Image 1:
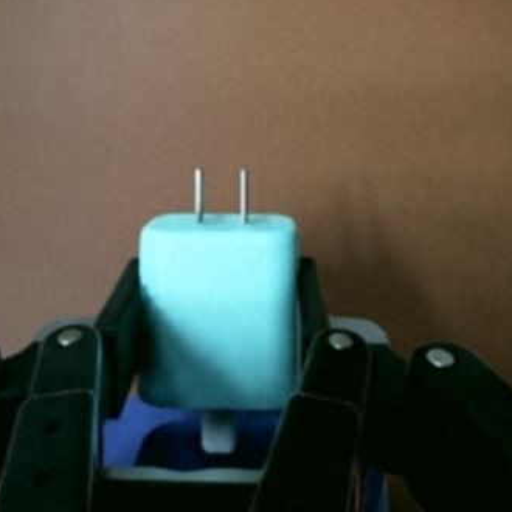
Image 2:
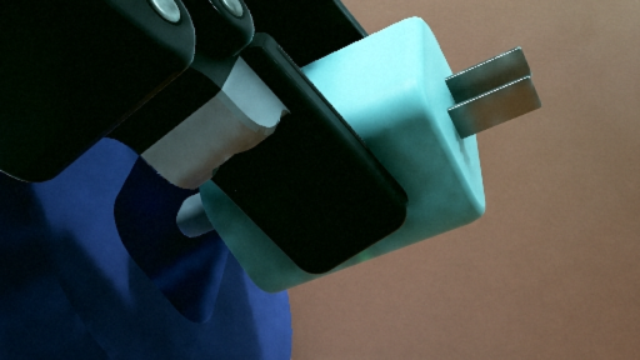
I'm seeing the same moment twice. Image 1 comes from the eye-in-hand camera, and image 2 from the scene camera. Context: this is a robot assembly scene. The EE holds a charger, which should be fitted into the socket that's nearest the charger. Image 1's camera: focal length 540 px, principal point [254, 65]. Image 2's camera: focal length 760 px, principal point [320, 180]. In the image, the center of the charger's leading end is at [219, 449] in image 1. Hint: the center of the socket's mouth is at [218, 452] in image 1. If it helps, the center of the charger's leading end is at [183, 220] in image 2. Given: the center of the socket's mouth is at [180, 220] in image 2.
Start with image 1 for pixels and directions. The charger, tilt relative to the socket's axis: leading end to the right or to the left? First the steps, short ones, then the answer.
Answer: Leading end at [219, 449]
50 mm back along its center line: [221, 257]
If it were straight, that would be at [208, 260]
The difference has a component of 13.7 px to the right
At about 3.63 px/mm, that's 13.7 / 3.63 = 3.8 mm
Its rear end leans asin(3.8 / 50) = 4° that way, so its leading end points to the left
Answer: Left

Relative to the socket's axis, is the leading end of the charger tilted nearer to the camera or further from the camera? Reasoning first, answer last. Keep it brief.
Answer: If it were straight, the charger would be seen about 58° from end-on
It's seen about 61° from end-on
Its rear end leans 61 - 58 = 3° further from the camera, so its leading end points nearer to the camera
Answer: Nearer
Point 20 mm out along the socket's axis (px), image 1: [214, 375]
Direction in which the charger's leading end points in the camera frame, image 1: [-0.01, 0.99, -0.11]
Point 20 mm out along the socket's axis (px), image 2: [261, 178]
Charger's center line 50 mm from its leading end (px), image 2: [403, 128]
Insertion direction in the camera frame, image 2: [-0.85, 0.43, 0.29]
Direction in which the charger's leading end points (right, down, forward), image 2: [-0.87, 0.36, 0.33]
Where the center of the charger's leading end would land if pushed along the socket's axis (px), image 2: [181, 221]
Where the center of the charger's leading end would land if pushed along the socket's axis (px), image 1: [219, 451]
